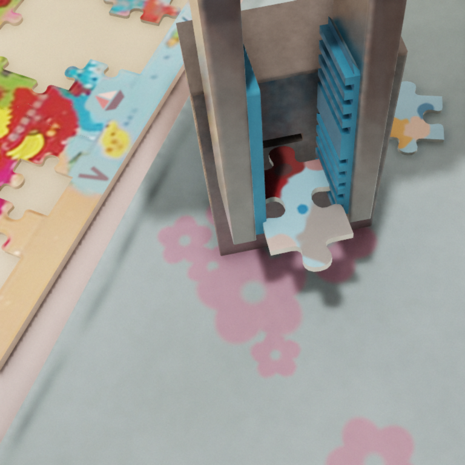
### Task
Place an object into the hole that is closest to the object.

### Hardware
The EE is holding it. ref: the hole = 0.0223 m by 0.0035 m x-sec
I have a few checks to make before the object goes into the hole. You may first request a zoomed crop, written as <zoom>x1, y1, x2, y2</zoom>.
<zoom>180, 70, 420, 310</zoom>
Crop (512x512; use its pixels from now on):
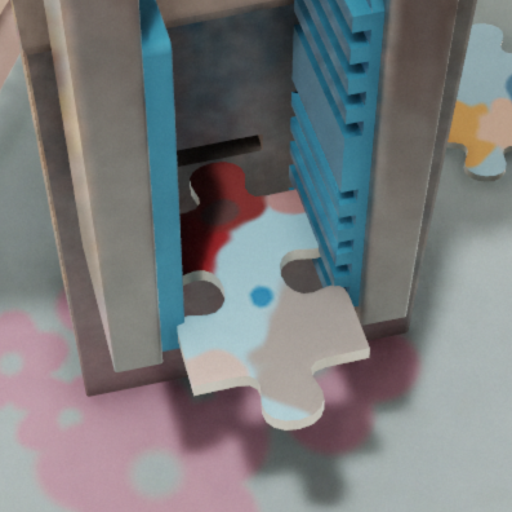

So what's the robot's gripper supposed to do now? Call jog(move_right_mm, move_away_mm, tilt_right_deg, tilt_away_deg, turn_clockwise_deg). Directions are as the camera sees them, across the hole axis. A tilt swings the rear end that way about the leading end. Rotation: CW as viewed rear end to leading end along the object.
jog(-3.9, -2.1, -2, 9, 0)

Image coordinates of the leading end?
(212, 167)

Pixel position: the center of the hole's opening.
(178, 158)

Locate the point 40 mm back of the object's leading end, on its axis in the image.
(295, 410)

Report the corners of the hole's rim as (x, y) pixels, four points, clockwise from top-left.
(92, 167), (263, 133), (262, 150), (94, 183)

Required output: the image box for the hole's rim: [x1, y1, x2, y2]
[92, 133, 263, 183]

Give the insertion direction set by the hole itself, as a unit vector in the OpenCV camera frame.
[-0.18, -0.85, 0.50]

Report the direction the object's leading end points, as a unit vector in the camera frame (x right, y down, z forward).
[-0.19, -0.76, 0.62]

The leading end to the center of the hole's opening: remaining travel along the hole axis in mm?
1 mm

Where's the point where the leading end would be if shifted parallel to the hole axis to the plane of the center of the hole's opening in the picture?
(209, 159)

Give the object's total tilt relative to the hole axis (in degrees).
9°
